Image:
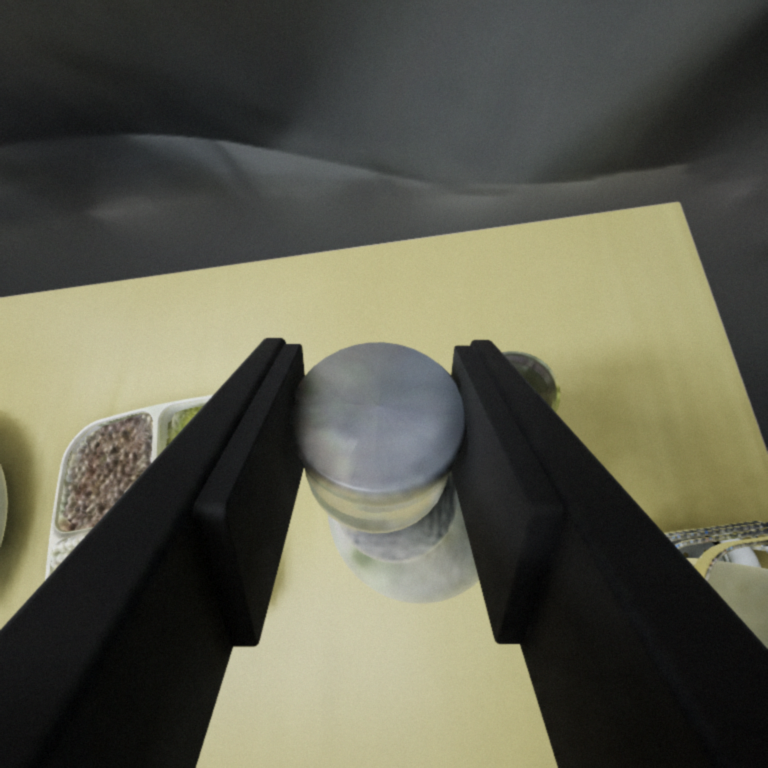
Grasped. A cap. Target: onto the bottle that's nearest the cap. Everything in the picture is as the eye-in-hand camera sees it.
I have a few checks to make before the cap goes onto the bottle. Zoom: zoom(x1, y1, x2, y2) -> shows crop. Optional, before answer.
zoom(210, 360, 530, 680)
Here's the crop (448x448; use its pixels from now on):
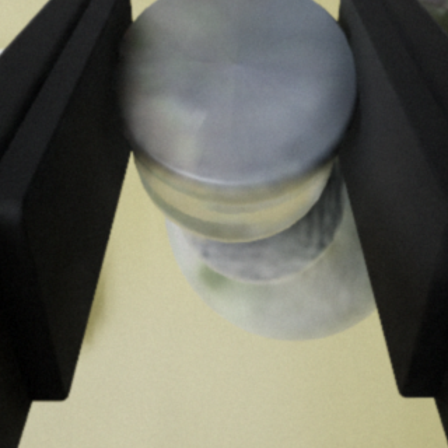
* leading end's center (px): (234, 143)
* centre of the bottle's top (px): (257, 188)
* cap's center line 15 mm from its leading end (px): (235, 95)
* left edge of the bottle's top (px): (172, 188)
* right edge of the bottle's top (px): (347, 187)
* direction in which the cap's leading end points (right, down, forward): [-0.02, 0.57, 0.82]
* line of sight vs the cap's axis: 23°
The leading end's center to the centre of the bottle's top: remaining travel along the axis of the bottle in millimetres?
Can't tell exactly from nearly end-on: about 0 to 9 mm. A look from the side would help.
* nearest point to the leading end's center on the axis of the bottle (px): (251, 186)
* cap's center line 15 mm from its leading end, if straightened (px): (213, 127)
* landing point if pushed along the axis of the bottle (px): (240, 147)
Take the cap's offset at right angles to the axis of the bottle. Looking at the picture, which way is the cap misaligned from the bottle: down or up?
Up
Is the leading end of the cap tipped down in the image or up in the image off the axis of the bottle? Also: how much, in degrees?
16° down
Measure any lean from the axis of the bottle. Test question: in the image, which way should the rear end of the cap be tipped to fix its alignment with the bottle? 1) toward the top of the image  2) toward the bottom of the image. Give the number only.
2
